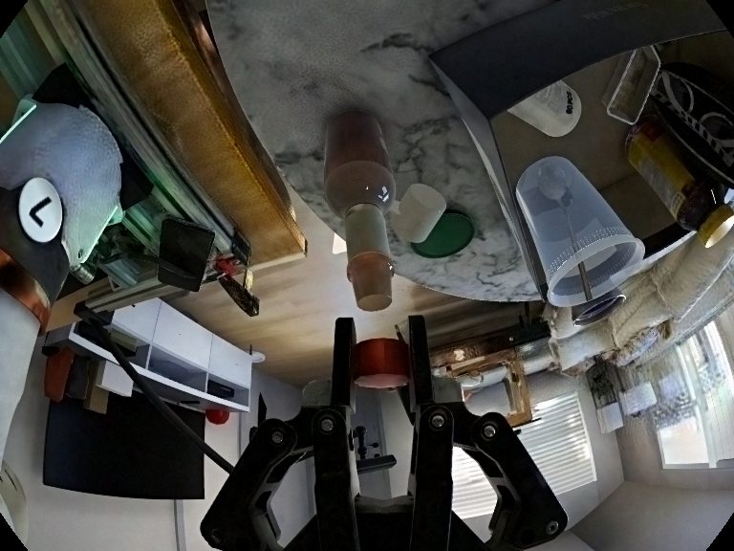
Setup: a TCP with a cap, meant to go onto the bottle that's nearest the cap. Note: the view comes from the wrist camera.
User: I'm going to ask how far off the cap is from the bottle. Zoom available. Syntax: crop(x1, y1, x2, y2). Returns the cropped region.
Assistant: crop(310, 250, 490, 430)
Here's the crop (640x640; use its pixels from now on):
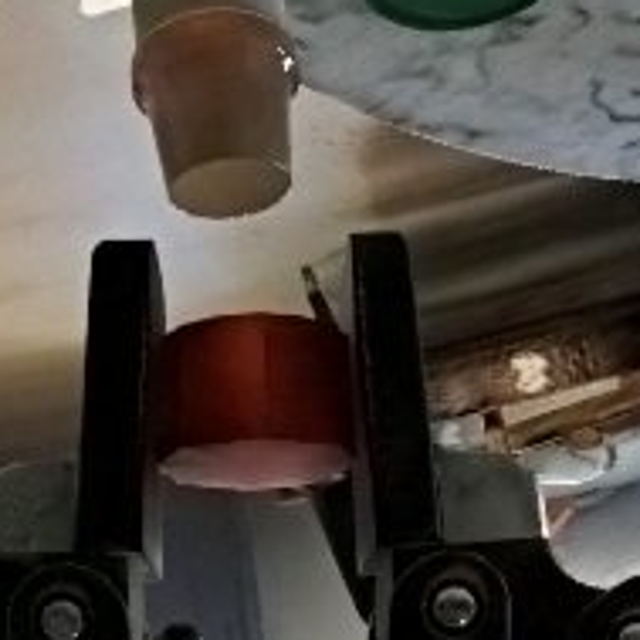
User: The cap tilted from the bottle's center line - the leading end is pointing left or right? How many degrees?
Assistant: 5° right
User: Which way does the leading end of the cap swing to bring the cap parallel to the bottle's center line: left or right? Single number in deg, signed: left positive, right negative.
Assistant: 5
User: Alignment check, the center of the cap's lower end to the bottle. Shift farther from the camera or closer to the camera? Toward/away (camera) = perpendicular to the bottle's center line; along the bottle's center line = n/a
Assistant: Farther
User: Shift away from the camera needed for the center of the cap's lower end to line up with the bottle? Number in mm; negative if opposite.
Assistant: 10.9
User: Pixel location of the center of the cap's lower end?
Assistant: (252, 351)
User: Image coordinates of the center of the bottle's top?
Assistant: (230, 190)
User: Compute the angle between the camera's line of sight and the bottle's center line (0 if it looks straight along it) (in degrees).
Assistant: 61
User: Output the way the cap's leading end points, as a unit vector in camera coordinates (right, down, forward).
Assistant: [0.00, -0.82, 0.58]
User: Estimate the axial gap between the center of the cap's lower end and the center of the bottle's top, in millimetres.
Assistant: 28.8
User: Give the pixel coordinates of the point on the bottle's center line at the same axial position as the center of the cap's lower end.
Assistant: (253, 380)
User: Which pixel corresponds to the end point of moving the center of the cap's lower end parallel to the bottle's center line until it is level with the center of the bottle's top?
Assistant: (228, 151)
